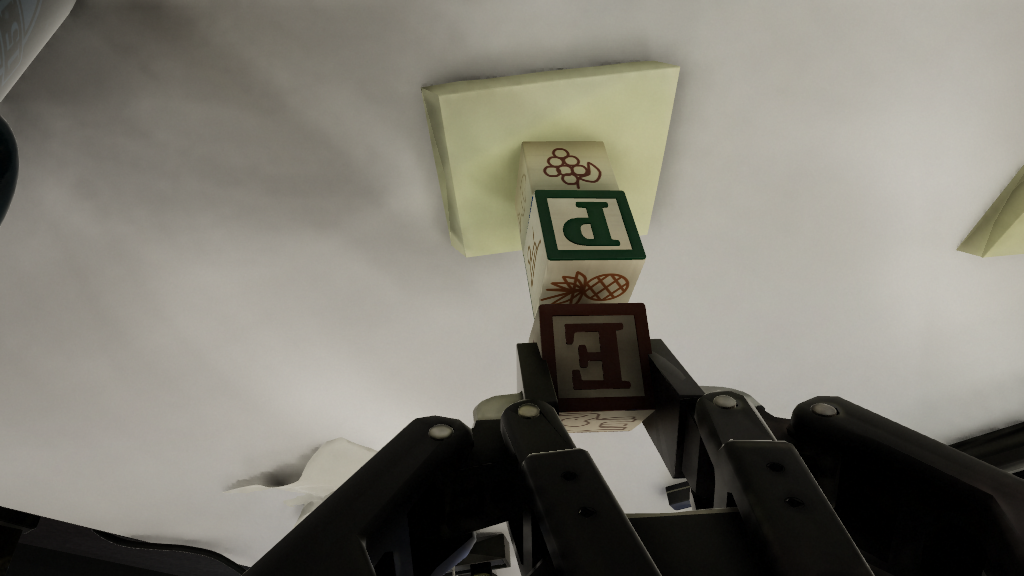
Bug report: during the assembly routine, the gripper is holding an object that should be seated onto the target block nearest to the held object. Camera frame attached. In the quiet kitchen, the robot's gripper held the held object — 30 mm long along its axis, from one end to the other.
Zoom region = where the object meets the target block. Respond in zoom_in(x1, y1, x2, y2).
zoom_in(470, 210, 710, 450)
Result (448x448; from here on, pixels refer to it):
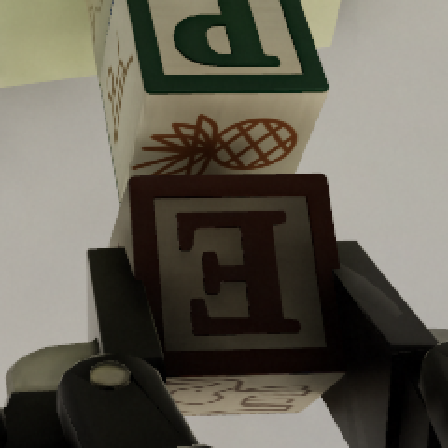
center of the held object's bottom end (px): [210, 209]
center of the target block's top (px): [220, 151]
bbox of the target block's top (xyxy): [118, 88, 332, 207]
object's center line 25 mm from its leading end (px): [225, 366]
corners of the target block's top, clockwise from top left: [144, 90], [332, 88], [285, 203], [118, 207]
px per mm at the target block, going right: 6.2
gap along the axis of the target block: 10.9 mm
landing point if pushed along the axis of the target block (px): [198, 156]
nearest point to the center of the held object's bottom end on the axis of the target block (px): [233, 204]
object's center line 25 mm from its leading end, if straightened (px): [242, 349]

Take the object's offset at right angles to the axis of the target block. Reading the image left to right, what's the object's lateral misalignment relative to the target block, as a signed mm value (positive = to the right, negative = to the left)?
-3.7 mm

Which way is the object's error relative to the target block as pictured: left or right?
Left

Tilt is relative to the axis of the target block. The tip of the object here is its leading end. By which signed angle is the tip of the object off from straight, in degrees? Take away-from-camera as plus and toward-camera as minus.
-14°

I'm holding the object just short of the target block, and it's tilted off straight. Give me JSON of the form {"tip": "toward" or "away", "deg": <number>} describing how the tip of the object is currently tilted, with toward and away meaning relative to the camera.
{"tip": "toward", "deg": 14}

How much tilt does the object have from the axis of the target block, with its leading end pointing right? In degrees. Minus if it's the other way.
7

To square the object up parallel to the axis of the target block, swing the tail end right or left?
right

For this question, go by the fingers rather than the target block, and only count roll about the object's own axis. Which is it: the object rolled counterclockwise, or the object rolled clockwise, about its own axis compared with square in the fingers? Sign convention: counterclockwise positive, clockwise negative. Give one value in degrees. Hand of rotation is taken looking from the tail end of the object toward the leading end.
-2

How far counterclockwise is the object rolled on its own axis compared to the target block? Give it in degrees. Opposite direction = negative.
3

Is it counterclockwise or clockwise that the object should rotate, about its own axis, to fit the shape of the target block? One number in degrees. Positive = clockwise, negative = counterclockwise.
3
